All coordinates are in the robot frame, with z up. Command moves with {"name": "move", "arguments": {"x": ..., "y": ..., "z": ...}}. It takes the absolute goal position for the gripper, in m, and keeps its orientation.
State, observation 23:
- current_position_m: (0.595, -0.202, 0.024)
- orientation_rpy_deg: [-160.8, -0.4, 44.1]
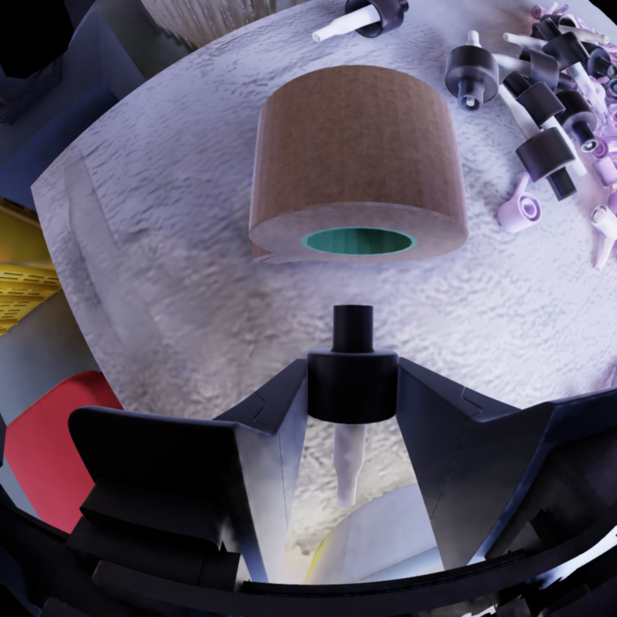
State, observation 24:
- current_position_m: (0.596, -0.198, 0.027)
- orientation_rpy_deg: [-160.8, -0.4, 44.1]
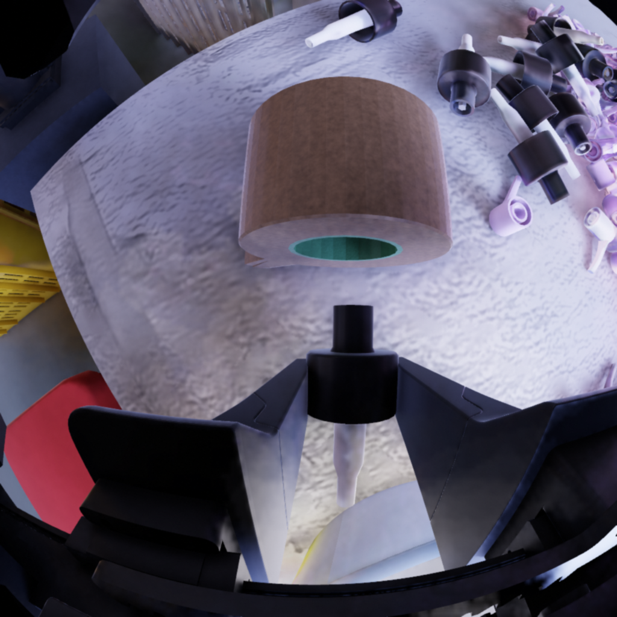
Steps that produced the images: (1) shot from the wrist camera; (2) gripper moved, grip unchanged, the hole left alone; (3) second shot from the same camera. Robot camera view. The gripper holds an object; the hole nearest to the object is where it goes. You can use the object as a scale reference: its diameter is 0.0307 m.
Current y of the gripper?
-0.198 m

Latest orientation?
[-160.8, -0.4, 44.1]
